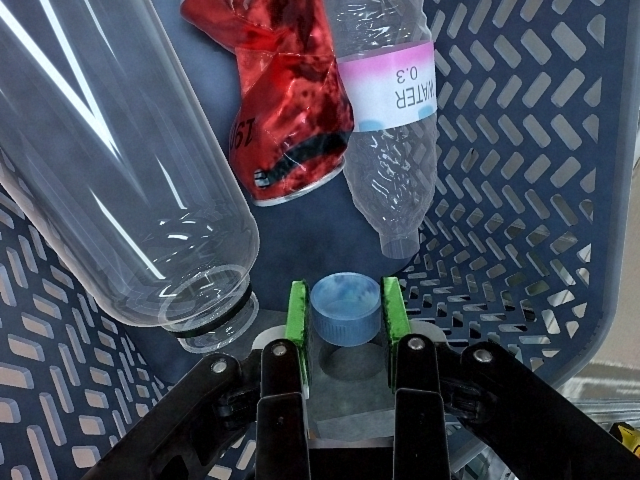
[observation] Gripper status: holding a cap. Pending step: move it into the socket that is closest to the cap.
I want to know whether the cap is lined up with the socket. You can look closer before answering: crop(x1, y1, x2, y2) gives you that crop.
crop(250, 280, 420, 450)
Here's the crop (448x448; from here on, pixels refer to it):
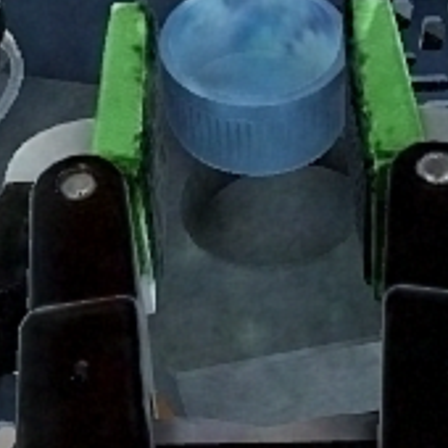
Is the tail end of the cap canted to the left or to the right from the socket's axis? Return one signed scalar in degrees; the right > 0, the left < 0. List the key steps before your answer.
Leading end at (257, 111)
10 mm back along its center line: (255, 67)
If it were straight, that would be at (246, 63)
The difference has a component of 8.2 px to the right
At about 6.14 px/mm, that's 8.2 / 6.14 = 1.3 mm
Its tail end leans asin(1.3 / 10) = 7° that way, so its leading end points to the left
Answer: 7
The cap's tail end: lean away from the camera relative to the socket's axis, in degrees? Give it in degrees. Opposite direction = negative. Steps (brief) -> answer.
If it were straight, the cap would be seen about 52° from end-on
It's seen about 45° from end-on
Its tail end leans 52 - 45 = 7° nearer to the camera, so its leading end points further from the camera
Answer: -7
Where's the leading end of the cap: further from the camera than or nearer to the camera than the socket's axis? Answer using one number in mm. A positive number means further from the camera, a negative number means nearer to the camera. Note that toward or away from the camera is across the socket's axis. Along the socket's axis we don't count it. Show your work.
Leading end at (257, 111), socket at (275, 190)
Gap along the axis ≈ 19.8 mm
Pushed straight in, it lands at (277, 200)
Its miss has a component of 9.8 px nearer to the camera
Scale that way ≈ 4.01 px/mm
Offset = 9.8 / 4.01 = 2.4 mm
Answer: -2.4
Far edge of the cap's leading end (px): (245, 53)
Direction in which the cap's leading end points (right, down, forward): [0.07, 0.84, 0.54]
